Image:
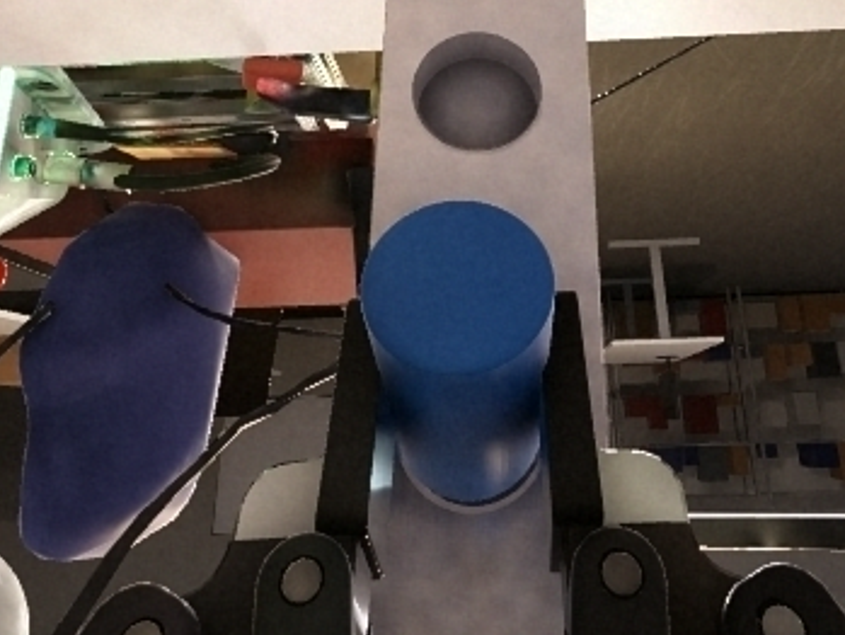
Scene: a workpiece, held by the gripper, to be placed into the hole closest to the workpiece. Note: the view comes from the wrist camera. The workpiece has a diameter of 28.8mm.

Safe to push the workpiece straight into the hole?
Not yet. Swing the workpiece's tail end 20° down in the image, pivoting on its leading end. Then push it straight in.
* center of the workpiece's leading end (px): [469, 424]
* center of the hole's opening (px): [472, 425]
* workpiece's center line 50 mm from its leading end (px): [459, 302]
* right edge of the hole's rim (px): [550, 425]
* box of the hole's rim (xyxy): [395, 344, 550, 513]
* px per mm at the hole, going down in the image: 5.2

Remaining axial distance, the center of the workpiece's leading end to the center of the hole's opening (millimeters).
Hard to tell from nearly end-on: roughly 0 to 13 mm. A look from the side would settle it.
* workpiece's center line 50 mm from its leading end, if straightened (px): [463, 424]
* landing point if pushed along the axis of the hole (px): [470, 424]
